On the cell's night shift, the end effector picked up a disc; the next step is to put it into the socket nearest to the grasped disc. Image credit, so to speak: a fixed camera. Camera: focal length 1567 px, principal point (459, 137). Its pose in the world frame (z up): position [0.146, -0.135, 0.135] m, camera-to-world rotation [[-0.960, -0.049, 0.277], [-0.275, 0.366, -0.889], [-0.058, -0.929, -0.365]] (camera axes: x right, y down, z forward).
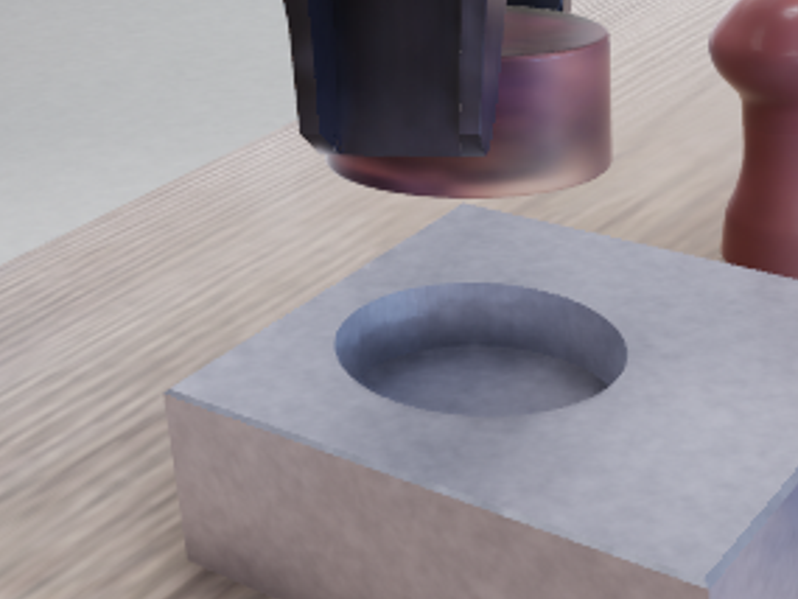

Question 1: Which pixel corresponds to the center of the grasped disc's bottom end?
(466, 161)
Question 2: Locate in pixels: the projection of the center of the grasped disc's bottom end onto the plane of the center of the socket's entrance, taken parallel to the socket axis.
(477, 343)
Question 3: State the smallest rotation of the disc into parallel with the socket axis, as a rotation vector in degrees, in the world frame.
[-6, 0, 0]
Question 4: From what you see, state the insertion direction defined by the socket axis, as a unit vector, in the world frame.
[0.00, 0.00, -1.00]
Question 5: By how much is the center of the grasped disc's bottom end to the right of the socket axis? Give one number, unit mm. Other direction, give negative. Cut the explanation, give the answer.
-0.1
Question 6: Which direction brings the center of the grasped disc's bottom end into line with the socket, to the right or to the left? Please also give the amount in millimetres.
0.1 mm right
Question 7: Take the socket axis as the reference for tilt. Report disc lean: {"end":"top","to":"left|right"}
{"end":"top","to":"right"}
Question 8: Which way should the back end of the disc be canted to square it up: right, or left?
It should be canted left.
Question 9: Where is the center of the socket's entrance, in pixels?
(478, 344)
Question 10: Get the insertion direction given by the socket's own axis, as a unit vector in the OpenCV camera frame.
[0.06, 0.93, 0.36]
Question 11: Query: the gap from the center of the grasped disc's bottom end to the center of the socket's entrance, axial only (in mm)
27.7
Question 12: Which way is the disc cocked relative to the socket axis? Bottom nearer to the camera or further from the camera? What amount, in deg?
6° nearer
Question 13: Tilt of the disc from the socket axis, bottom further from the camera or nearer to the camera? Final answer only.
nearer
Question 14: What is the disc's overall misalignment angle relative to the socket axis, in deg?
6
